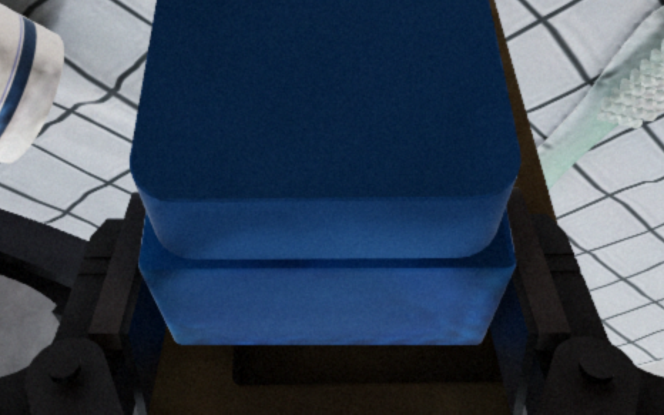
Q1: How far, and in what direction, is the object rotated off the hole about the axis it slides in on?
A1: 2 degrees clockwise

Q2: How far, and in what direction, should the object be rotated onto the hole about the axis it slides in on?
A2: 2 degrees counterclockwise

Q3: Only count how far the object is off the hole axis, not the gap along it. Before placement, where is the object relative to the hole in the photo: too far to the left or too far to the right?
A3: It's too far to the left.

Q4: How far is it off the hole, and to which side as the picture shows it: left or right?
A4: 12 mm to the left

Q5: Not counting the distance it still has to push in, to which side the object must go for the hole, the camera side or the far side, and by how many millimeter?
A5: To the far side, 2 mm.

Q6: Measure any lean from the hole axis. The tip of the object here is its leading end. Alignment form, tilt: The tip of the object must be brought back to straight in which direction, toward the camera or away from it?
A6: The tip must be brought back 3° toward the camera.

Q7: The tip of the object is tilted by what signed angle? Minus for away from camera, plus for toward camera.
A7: -3°

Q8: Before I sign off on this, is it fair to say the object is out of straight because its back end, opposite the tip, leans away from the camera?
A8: No
